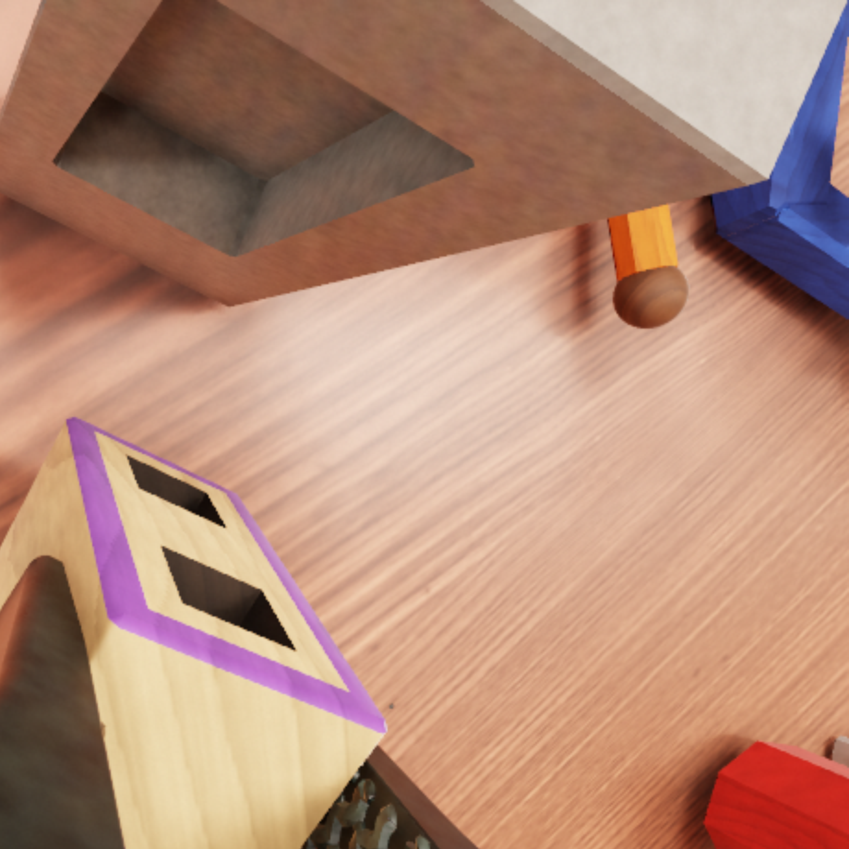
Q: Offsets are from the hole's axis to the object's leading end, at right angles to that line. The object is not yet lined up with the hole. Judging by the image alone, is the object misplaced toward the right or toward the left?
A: Toward the right
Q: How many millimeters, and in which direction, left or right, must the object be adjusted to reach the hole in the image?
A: 16 mm, left
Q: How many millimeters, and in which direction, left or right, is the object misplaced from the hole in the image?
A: 16 mm, right
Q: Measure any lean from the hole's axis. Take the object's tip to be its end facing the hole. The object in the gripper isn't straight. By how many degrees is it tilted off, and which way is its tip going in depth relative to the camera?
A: 15°, tip toward the camera
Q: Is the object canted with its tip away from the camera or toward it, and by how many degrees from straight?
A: Tip toward the camera, 15°
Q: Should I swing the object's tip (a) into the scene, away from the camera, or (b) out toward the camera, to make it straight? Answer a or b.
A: a
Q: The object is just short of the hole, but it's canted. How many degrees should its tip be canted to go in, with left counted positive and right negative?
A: +7°
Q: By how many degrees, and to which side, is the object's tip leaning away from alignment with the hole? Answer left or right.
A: 7 degrees, right
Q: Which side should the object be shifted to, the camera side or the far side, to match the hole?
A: The far side, 1 mm.
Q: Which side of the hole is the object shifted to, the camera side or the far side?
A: The camera side, 1 mm.
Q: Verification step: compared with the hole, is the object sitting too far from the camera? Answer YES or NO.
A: NO
